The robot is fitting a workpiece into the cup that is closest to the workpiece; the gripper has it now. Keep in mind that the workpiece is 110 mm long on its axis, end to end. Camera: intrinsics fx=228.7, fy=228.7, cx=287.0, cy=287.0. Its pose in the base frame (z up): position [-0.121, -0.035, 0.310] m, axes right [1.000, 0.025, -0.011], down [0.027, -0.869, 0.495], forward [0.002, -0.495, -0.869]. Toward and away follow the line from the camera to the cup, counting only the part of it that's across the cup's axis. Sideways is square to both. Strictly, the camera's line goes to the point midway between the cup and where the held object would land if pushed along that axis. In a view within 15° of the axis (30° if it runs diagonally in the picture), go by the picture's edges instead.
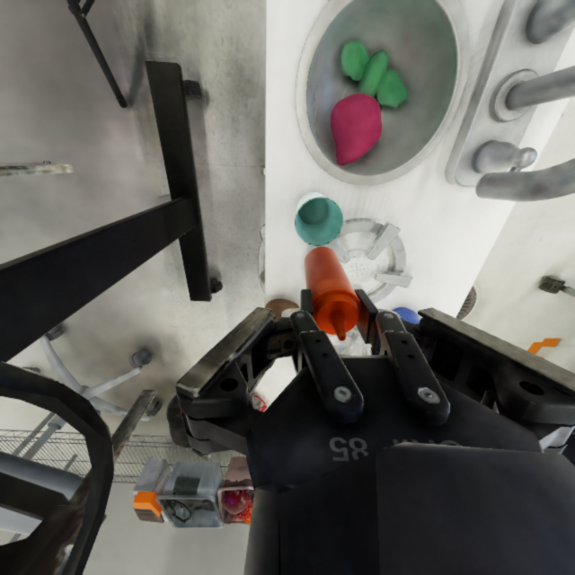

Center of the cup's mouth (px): (318, 222)
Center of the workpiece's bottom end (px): (320, 262)
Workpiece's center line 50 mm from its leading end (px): (328, 287)
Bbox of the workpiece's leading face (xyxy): [303, 246, 338, 277]
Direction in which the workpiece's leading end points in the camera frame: [0.02, -0.49, 0.87]
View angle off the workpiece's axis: 24.1°
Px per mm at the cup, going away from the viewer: 1.0
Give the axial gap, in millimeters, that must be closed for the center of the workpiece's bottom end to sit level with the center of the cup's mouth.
Hard to tell at this size: probably 3 to 28 mm. A closer look would help.
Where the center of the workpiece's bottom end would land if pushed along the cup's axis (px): (319, 255)
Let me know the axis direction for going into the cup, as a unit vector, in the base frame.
[0.00, 0.00, -1.00]
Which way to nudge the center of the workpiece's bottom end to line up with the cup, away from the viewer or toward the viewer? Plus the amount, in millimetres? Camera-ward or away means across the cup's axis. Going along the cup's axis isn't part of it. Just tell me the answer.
Toward, 32.8 mm
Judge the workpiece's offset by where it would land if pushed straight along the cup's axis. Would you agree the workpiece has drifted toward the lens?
No
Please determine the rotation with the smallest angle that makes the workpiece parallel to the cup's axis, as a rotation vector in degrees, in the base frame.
[0, 0, 0]
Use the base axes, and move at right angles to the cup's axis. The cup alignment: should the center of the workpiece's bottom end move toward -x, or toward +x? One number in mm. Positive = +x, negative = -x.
-3.3
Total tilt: 0.5°
